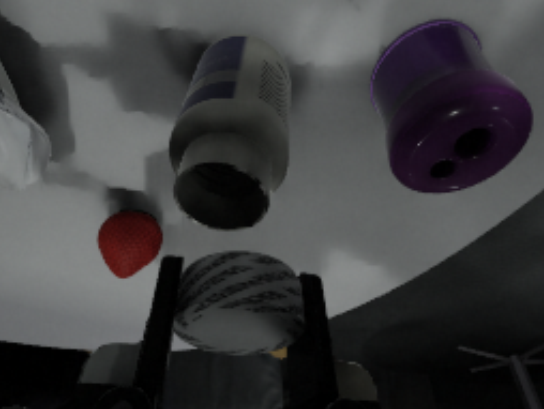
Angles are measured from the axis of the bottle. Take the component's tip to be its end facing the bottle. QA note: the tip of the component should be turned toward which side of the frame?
Right

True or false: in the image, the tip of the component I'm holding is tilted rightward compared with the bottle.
False

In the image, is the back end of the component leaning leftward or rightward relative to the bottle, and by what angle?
Rightward, 4°

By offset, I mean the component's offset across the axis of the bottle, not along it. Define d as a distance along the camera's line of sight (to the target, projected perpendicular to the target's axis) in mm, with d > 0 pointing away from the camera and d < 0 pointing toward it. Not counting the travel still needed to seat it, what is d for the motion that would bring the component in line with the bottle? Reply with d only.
-11

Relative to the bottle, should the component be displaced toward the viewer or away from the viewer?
Toward the viewer

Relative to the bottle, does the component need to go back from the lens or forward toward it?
Forward toward the lens, 11 mm.

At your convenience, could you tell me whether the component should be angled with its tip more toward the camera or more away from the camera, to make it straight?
Toward

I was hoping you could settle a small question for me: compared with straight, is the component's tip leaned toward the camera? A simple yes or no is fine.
No

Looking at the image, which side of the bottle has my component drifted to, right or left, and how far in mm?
Right, 11 mm

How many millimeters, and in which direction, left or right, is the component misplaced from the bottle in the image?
11 mm, right
